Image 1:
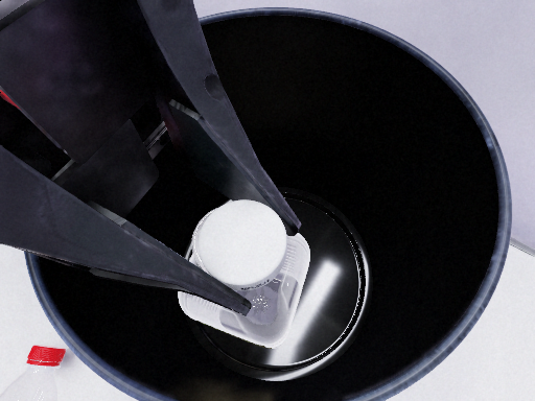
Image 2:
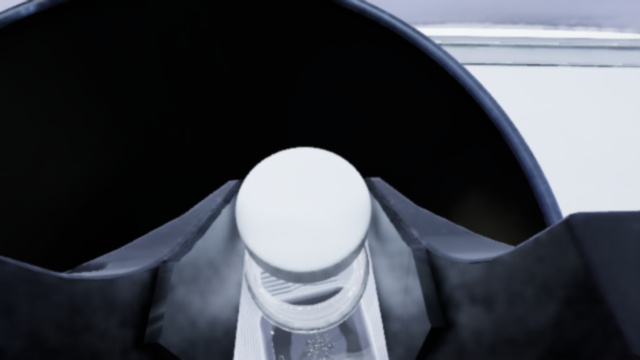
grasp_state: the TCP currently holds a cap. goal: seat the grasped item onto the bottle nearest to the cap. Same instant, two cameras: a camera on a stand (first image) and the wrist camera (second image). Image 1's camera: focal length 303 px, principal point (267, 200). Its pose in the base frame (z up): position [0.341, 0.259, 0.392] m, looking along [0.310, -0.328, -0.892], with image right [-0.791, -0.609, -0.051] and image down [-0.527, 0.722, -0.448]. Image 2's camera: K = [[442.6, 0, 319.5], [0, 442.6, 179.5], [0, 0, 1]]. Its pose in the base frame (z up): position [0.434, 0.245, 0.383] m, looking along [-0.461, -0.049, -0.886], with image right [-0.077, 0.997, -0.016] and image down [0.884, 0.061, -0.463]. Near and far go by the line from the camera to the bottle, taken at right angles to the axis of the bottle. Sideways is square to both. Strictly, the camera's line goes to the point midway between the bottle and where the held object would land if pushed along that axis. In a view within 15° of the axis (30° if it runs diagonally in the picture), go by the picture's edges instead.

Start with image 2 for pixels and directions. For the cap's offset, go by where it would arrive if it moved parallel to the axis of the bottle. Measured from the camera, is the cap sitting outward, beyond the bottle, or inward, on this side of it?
Outward
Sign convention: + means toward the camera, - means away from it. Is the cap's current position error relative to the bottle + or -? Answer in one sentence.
The error is -.
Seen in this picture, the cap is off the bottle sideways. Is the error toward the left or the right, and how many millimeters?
Toward the right, 1.4 mm
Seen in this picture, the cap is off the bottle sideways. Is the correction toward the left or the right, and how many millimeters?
Toward the left, 1.4 mm
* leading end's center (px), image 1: (245, 247)
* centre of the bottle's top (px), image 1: (228, 237)
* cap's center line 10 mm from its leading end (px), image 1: (242, 240)
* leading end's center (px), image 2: (304, 220)
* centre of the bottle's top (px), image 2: (304, 252)
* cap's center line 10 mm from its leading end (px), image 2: (303, 207)
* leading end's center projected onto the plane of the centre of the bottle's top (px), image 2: (304, 220)
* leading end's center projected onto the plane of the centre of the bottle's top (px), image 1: (245, 247)
